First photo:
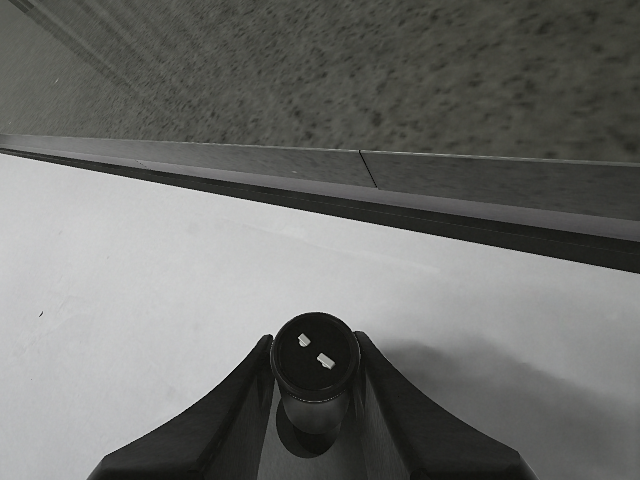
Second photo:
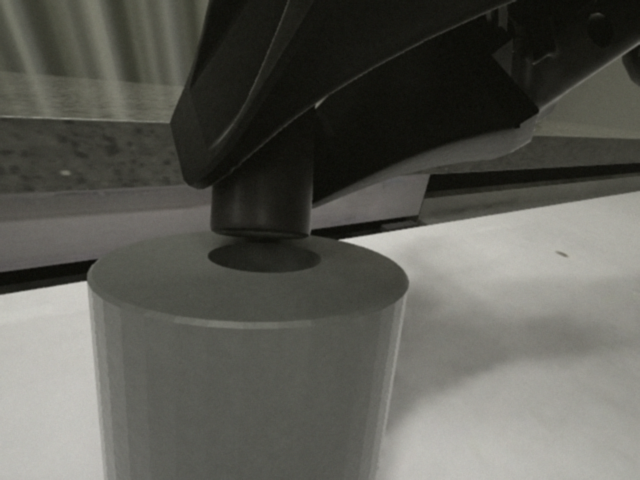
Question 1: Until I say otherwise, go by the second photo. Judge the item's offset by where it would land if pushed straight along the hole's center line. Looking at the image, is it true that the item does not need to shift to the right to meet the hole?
No

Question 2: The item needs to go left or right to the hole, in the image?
Right

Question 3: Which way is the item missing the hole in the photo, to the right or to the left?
It's missing it to the left.

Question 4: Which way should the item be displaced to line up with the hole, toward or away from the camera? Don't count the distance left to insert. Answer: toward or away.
toward

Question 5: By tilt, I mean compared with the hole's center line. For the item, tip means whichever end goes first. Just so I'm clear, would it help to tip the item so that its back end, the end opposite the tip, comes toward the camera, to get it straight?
Yes

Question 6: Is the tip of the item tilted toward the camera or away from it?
toward
